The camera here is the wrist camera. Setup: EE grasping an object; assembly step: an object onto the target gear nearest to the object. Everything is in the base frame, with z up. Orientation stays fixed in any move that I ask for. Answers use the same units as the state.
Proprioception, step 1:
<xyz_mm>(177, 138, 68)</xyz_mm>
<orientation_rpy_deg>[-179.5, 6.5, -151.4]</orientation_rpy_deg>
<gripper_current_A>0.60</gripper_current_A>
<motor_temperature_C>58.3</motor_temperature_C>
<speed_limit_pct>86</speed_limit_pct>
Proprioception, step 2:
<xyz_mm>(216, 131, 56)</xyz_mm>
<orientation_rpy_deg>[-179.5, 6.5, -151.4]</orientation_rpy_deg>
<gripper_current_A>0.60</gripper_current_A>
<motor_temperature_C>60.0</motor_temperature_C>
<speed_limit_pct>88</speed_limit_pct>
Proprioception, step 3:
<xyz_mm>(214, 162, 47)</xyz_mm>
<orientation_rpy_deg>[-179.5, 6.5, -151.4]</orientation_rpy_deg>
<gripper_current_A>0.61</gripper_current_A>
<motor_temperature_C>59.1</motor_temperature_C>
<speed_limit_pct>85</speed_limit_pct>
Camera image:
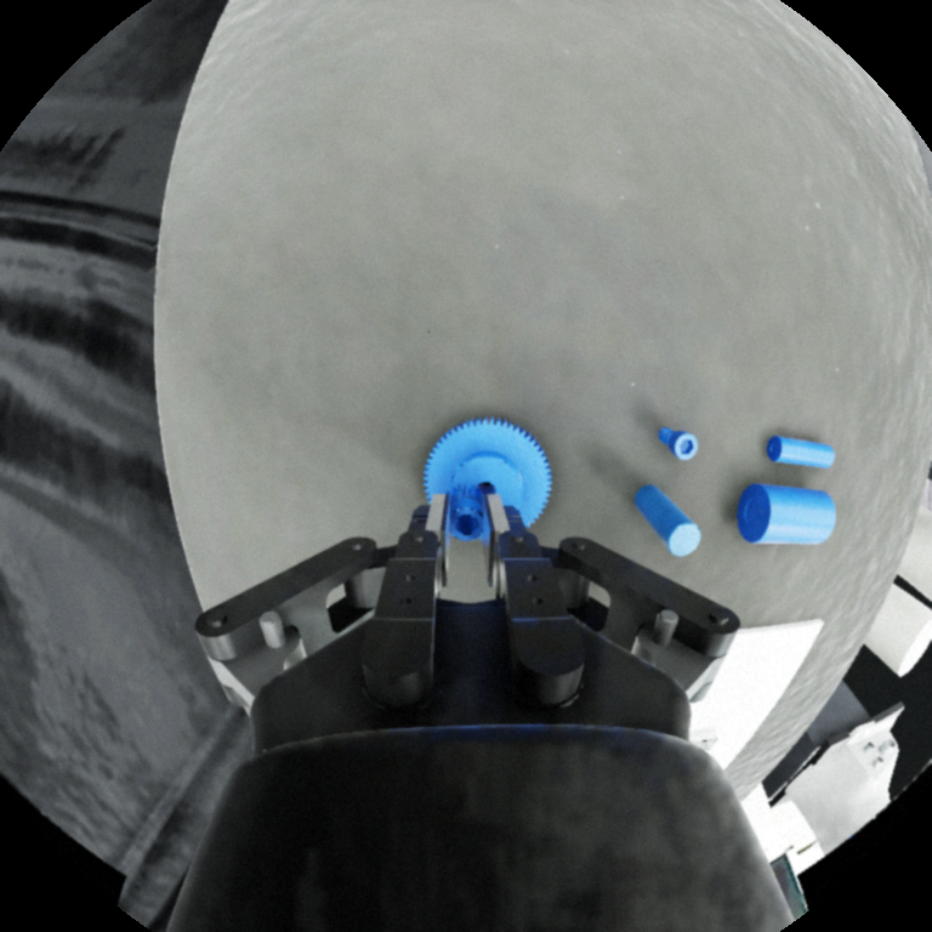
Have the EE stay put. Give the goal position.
(214, 162, 47)
